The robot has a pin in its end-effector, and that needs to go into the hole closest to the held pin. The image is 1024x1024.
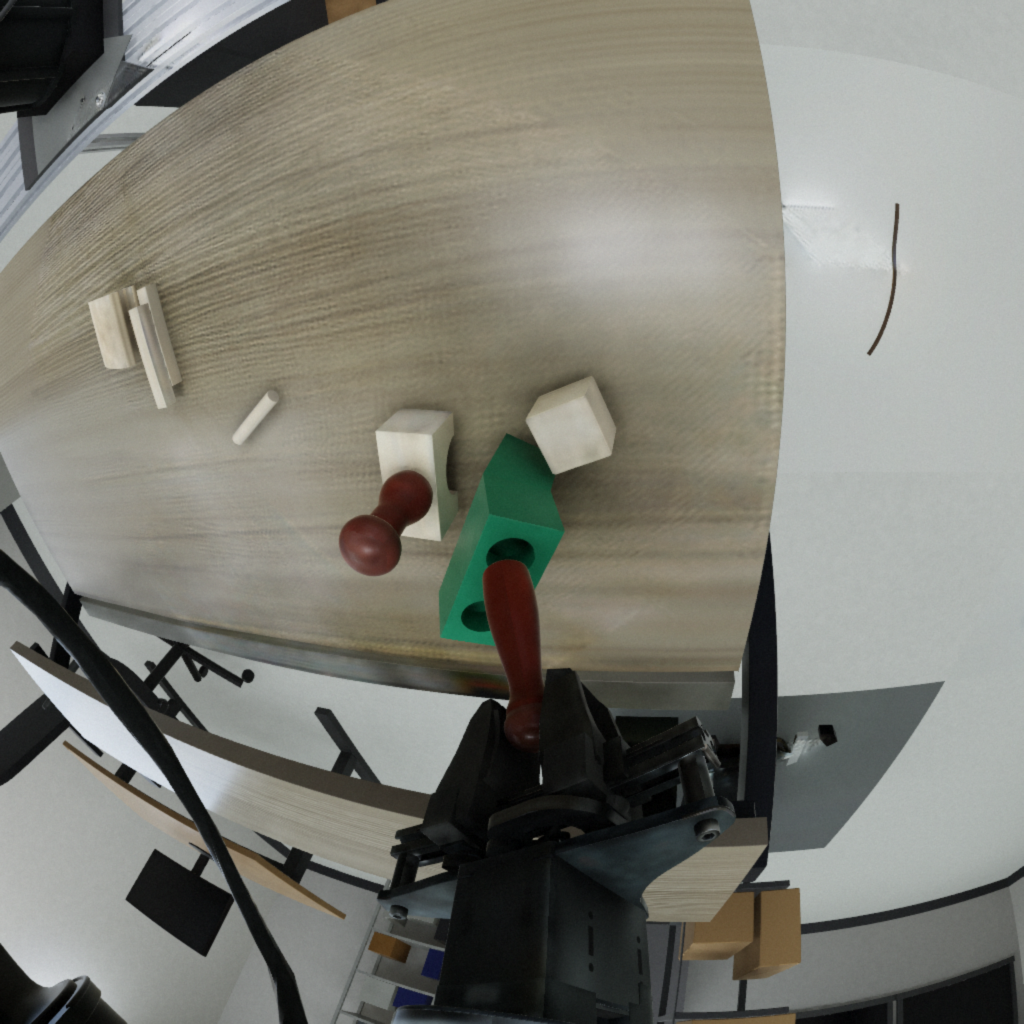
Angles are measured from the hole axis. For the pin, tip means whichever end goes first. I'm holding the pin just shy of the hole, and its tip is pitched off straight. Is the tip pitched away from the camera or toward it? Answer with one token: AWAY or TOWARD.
TOWARD
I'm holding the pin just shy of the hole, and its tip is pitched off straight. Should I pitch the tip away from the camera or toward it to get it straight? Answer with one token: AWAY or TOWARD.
AWAY
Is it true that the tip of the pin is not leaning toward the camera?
No
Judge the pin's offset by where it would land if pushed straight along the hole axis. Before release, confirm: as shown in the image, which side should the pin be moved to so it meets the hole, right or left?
Right
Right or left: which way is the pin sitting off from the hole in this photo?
left
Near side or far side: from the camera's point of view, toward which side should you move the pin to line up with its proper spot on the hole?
Far side
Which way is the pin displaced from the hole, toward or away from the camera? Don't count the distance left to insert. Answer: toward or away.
toward
